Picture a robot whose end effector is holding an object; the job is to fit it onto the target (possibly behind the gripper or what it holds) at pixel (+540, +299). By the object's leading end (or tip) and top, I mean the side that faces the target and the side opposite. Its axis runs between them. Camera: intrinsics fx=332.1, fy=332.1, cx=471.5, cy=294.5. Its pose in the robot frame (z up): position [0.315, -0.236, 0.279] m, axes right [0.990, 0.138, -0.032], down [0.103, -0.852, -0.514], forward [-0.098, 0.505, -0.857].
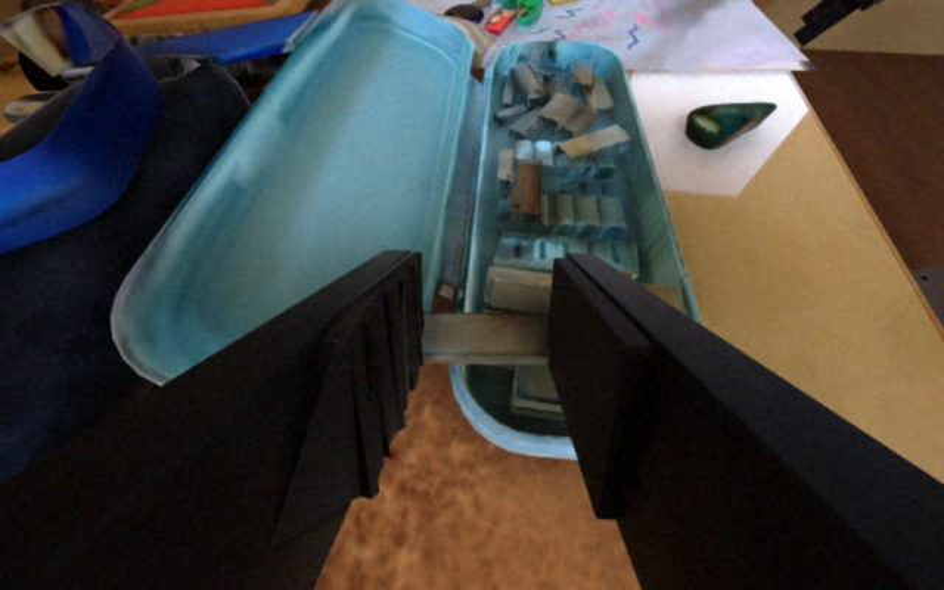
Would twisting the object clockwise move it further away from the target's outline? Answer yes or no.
No
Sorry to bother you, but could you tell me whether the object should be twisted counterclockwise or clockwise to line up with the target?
Clockwise
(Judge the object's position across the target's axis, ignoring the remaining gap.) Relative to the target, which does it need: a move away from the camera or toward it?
away
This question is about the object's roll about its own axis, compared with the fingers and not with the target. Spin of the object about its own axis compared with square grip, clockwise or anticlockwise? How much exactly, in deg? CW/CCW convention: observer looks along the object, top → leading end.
1 deg anticlockwise
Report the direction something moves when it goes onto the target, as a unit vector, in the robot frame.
[0.00, 0.00, -1.00]
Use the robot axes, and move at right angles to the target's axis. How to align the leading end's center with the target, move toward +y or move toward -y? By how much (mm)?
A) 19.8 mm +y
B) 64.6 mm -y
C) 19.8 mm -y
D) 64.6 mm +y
A
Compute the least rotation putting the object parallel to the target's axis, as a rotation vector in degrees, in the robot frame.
[0, 0, 0]
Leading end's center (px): (485, 342)
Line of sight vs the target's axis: 31 deg
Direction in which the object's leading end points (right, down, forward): [0.03, 0.51, 0.86]
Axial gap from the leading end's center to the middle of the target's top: 7.3 mm
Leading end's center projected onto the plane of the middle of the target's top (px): (485, 352)
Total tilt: 1 deg
